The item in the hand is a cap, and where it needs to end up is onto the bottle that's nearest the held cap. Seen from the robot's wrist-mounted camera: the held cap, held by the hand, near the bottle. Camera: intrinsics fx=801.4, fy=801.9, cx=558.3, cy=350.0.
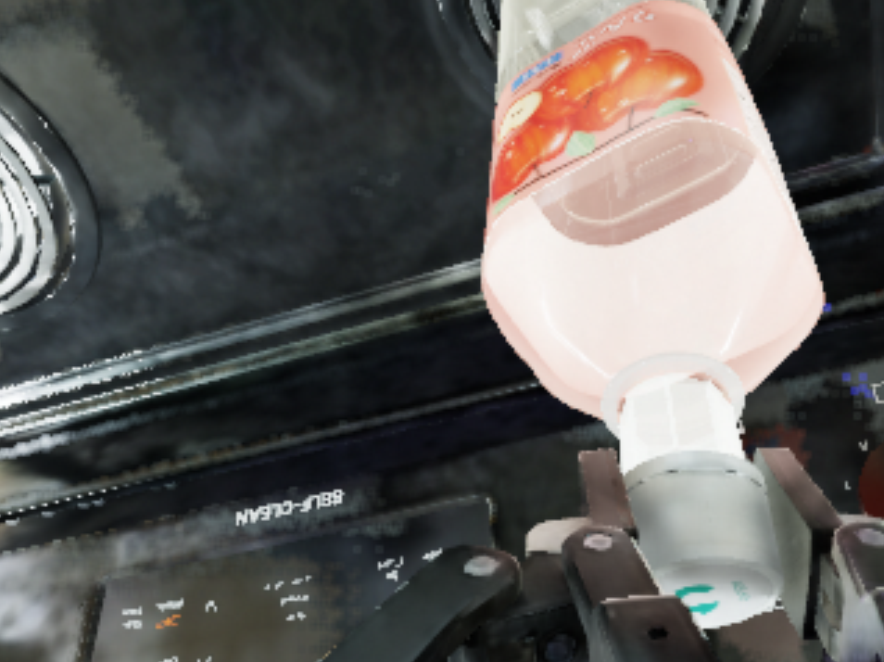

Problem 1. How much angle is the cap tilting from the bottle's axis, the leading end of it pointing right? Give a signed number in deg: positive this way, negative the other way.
0
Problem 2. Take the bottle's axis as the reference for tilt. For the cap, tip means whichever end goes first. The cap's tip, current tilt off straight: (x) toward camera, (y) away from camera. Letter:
x
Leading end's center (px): (687, 491)
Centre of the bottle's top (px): (684, 484)
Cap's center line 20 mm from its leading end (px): (702, 582)
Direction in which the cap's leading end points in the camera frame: [-0.03, -0.74, 0.67]
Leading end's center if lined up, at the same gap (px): (686, 498)
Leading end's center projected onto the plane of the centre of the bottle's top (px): (685, 477)
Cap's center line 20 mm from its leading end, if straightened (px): (701, 578)
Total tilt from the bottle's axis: 4°
